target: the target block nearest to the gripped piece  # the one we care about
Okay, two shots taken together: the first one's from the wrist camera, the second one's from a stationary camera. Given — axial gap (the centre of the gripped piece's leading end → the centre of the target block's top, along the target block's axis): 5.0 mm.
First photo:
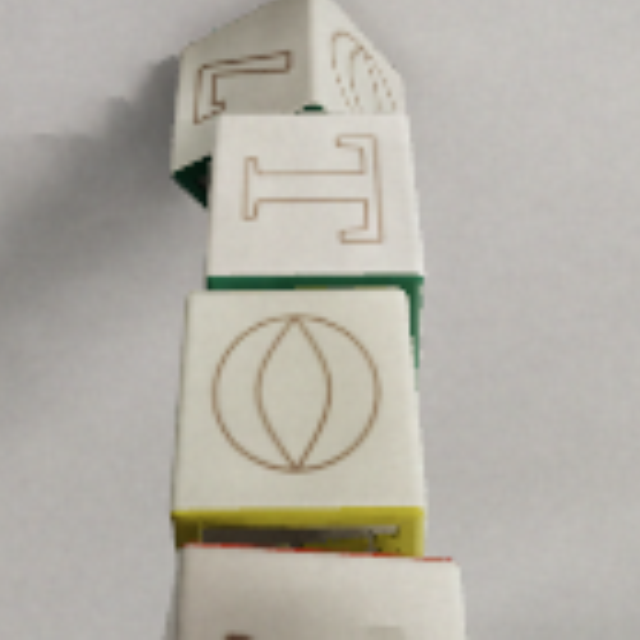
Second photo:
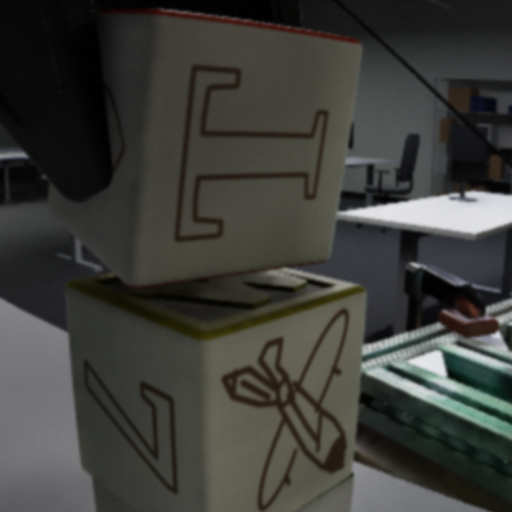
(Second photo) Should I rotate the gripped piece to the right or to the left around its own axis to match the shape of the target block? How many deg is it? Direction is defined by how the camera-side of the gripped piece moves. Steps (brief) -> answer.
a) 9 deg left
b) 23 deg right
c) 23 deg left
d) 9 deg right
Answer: Across its leading end, its midline runs from (80, 248) to (266, 230)
Matched to the target block, that would run from (88, 254) to (256, 225)
So it's rolled about 9° to the left
So: d
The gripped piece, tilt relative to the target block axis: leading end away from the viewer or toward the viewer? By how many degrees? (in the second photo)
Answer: 8 deg away
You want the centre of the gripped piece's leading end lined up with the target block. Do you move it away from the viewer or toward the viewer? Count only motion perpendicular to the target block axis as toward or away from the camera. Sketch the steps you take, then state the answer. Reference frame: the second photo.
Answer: The second photo: leading end at (181, 238), target block at (214, 283)
The first photo: leading end at (303, 591), target block at (301, 578)
Let g be the gap along the axis, d the offset away from the second photo's camera, and s the offset to the right in the second photo
s ≈ -4.5 mm
In the second photo it looks 6.3 mm out along the axis: 0.97 g + 0.26 d + 0.01 s = 6.3
In the first photo it looks 0.2 mm across the axis (right is positive): 0.63 d + 0.78 s = 0.2
Solving: g = 5.0 mm, d = 5.9 mm
So: toward
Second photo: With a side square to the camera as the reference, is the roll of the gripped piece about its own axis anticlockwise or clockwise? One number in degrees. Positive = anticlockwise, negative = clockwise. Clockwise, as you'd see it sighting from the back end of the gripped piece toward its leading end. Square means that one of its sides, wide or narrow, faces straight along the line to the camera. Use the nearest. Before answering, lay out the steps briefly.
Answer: Across its leading end, its midline runs from (80, 248) to (266, 230)
Square to the camera, that would run from (75, 228) to (287, 247)
So it's rolled about 31° anticlockwise
So: 31
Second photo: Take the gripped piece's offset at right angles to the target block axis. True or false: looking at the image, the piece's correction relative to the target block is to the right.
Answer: True
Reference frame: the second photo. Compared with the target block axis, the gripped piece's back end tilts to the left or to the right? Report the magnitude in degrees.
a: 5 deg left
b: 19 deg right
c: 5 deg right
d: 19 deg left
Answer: c
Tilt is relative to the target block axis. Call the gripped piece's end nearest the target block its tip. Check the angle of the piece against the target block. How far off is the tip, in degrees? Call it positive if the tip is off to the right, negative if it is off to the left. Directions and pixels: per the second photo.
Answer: -5°
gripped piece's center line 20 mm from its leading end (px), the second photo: (195, 95)
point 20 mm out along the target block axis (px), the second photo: (215, 131)
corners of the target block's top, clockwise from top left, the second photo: (60, 279), (221, 250), (372, 285), (203, 337)
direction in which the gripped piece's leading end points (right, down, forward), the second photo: [-0.12, 0.94, 0.32]
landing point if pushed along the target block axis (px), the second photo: (181, 272)
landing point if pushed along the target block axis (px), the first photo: (302, 546)
